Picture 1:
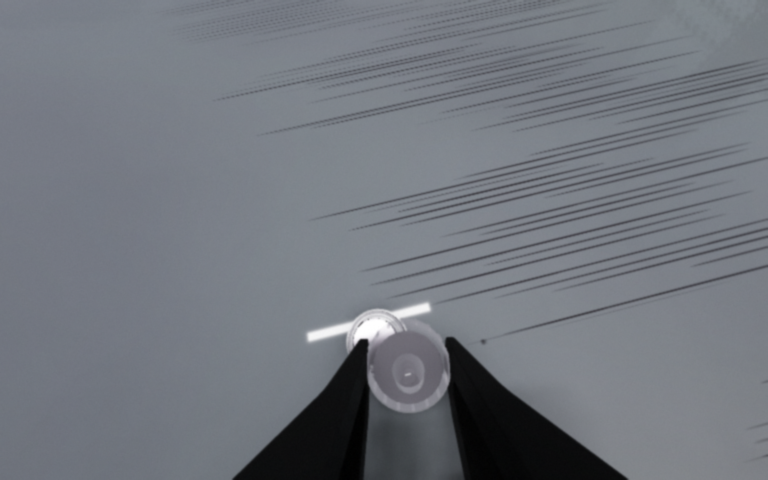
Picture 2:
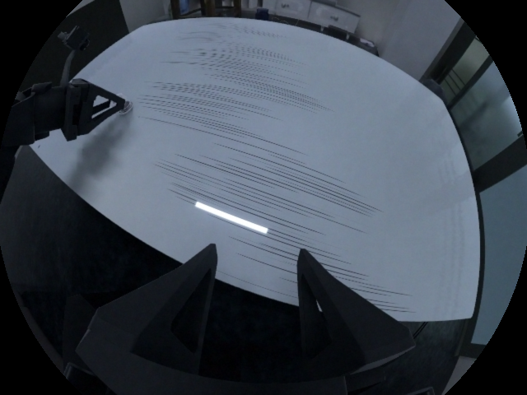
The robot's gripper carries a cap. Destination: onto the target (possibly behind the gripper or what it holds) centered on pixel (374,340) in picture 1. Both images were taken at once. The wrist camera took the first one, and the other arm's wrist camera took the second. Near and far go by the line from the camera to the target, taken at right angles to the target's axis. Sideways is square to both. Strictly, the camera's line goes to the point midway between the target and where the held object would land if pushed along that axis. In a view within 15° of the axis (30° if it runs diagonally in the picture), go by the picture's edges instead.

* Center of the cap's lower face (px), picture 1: (406, 357)
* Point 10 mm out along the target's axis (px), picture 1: (372, 338)
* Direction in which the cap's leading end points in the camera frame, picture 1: [0.04, 0.10, 0.99]
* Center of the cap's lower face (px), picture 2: (120, 104)
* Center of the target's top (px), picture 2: (124, 105)
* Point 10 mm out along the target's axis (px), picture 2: (121, 101)
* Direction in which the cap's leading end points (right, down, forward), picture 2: [0.08, 0.08, 0.99]
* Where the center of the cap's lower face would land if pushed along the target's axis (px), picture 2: (123, 110)
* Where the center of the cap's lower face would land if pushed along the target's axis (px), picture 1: (406, 358)
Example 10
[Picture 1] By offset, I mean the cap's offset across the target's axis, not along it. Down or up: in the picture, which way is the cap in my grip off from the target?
down
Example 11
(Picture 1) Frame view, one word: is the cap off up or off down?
down
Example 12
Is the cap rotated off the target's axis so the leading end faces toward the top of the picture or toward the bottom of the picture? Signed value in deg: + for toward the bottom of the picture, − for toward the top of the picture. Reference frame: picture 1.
-18
